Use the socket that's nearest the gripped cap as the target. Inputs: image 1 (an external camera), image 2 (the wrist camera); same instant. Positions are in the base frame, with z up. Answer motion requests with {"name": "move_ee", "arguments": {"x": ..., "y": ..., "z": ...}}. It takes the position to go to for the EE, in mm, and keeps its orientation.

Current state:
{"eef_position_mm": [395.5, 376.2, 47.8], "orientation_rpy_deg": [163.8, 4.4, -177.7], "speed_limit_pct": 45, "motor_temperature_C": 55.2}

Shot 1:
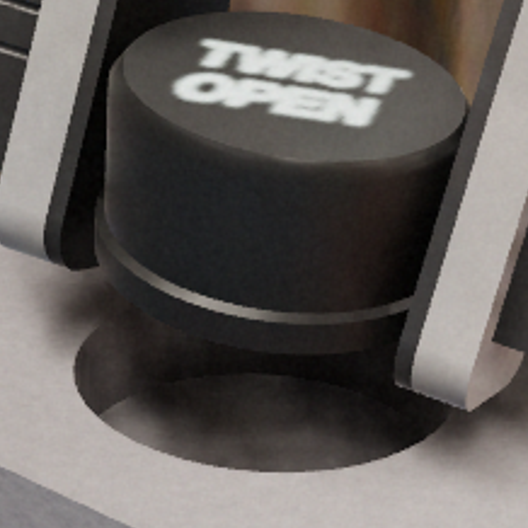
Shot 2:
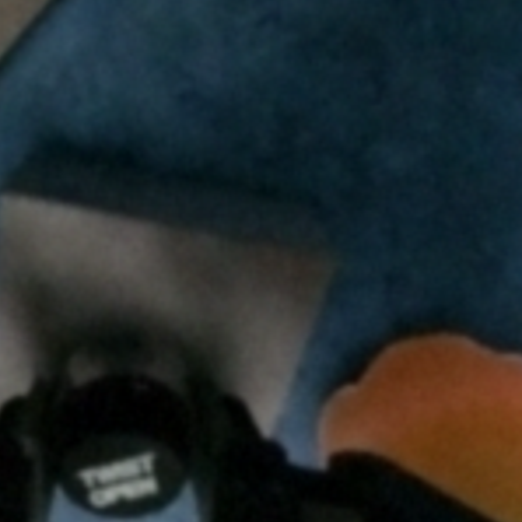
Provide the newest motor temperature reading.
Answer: 55.2 C
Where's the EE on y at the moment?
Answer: 376.2 mm
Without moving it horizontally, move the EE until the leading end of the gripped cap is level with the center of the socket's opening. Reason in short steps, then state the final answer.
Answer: Now at [395.5, 376.2, 47.8]
Move by [0.0, 0.0, -12.6]
x: 395.5 + 0.0 = 395.5
y: 376.2 + 0.0 = 376.2
z: 47.8 - 12.6 = 35.2
=> {"name": "move_ee", "arguments": {"x": 395.5, "y": 376.2, "z": 35.2}}
